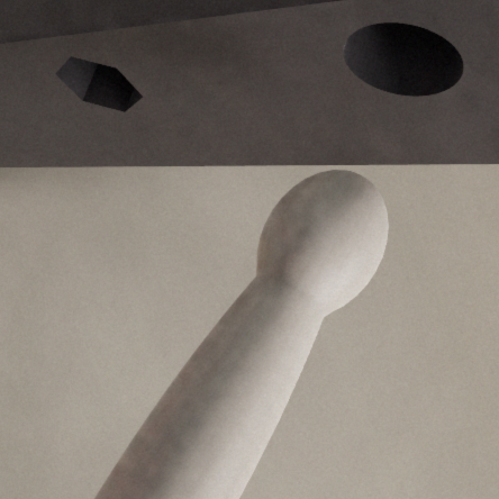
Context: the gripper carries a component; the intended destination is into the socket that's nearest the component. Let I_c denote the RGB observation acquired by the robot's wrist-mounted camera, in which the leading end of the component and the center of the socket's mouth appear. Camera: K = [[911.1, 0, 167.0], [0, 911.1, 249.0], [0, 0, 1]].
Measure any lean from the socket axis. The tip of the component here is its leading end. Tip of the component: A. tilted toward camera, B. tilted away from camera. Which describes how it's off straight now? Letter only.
A

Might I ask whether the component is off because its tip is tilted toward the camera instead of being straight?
Yes

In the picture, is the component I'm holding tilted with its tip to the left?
No

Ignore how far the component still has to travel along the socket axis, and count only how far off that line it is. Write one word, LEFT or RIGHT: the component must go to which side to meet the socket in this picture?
RIGHT

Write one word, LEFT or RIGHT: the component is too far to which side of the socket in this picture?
LEFT

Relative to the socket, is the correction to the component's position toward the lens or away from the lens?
Toward the lens
